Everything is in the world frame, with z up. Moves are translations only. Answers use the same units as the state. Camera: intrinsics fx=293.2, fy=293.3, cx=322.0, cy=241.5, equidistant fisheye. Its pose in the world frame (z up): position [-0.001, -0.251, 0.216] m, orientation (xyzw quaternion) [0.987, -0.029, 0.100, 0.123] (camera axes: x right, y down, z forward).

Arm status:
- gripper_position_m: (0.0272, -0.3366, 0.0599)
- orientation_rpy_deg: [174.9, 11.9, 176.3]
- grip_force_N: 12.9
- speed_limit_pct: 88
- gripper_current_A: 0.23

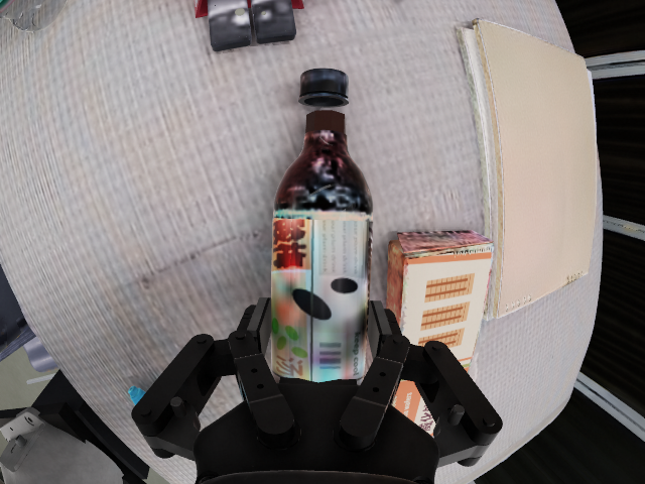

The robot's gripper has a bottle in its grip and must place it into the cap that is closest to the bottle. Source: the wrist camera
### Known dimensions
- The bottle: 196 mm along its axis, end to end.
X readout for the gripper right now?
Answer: 0.0272 m

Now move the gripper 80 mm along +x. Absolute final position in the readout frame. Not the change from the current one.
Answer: (0.1072, -0.3366, 0.0599)
